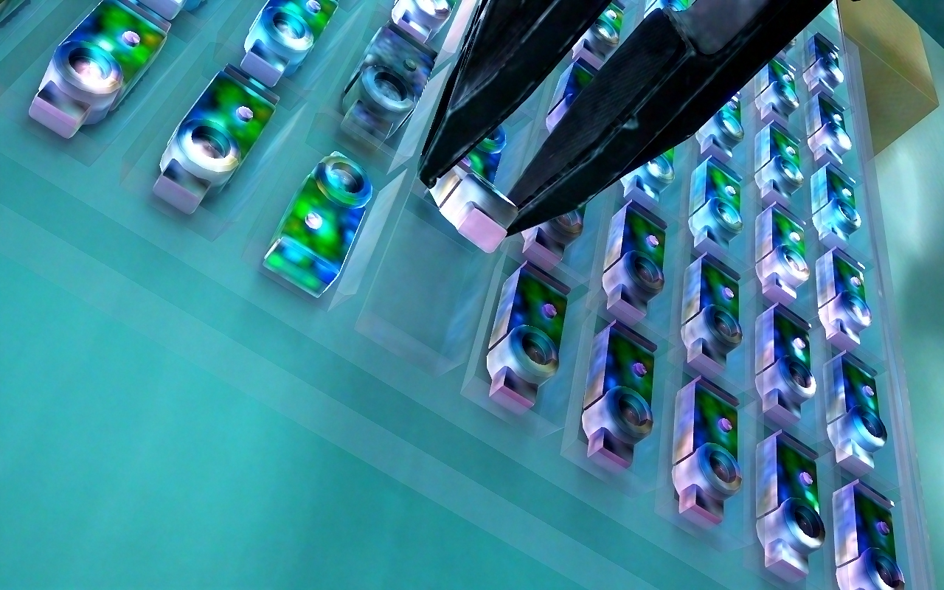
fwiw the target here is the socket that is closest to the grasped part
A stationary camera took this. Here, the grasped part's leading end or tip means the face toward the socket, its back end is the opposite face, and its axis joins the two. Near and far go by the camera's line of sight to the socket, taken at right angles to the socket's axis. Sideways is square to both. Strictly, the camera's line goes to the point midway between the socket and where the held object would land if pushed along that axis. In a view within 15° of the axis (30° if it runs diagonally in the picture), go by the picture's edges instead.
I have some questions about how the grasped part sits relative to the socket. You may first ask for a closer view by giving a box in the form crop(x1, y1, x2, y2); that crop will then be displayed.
crop(200, 110, 580, 490)
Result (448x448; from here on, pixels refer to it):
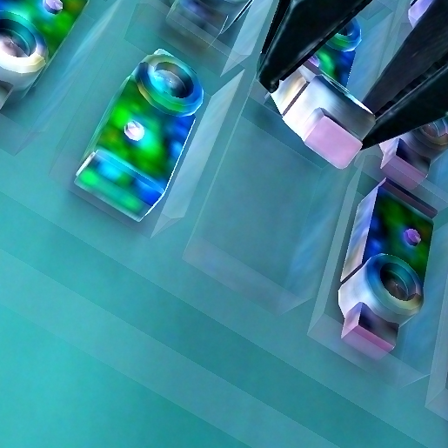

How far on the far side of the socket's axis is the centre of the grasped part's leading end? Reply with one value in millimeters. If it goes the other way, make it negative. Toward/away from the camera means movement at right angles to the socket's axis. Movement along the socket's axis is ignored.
1.3

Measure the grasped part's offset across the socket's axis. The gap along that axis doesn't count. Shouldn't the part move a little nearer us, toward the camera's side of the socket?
Yes

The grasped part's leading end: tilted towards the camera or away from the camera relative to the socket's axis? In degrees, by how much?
towards, 31 degrees

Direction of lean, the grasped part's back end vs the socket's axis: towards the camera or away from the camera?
away

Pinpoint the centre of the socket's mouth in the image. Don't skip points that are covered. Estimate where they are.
[282, 183]

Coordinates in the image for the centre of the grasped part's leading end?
[307, 131]

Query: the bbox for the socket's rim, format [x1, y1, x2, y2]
[193, 75, 356, 305]

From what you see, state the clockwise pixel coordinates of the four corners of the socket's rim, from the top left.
[256, 75], [356, 142], [310, 305], [193, 232]

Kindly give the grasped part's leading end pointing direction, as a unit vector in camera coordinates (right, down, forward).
[-0.61, 0.78, 0.16]

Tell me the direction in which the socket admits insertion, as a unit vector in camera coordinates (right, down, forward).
[-0.55, 0.54, 0.64]

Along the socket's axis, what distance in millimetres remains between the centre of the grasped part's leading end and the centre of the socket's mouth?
10.4 mm

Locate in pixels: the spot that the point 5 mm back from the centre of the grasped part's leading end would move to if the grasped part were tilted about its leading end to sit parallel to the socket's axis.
[324, 112]

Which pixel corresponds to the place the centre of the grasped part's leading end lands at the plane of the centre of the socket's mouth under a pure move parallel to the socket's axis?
[272, 168]

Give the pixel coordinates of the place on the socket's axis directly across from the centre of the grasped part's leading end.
[316, 147]
